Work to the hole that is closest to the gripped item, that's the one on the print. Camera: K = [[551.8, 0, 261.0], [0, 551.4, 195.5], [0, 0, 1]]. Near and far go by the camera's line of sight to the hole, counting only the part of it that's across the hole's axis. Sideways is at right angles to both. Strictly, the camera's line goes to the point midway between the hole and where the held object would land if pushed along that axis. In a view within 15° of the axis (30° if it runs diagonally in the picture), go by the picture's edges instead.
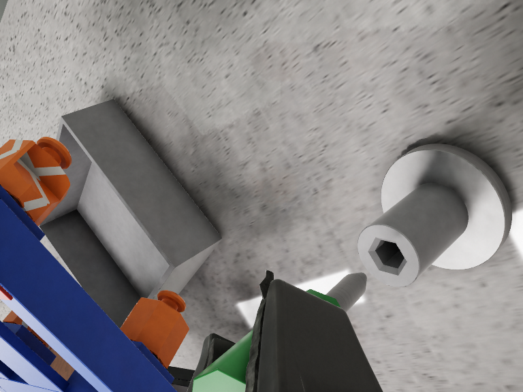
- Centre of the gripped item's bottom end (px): [362, 277]
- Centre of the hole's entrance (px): [387, 256]
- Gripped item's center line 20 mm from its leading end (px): [336, 303]
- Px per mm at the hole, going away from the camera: 2.3
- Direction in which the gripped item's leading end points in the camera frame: [0.49, -0.22, 0.84]
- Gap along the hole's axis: 15.5 mm
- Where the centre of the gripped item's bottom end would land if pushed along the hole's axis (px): [389, 252]
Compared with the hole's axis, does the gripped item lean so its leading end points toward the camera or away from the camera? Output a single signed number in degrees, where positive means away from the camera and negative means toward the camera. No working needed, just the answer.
+19
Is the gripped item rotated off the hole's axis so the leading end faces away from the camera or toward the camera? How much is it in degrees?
Away, 19°
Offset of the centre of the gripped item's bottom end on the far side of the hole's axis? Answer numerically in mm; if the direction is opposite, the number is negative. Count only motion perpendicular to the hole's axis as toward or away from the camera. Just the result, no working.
-1.9
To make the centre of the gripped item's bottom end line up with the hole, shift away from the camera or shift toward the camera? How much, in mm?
Away, 1.9 mm
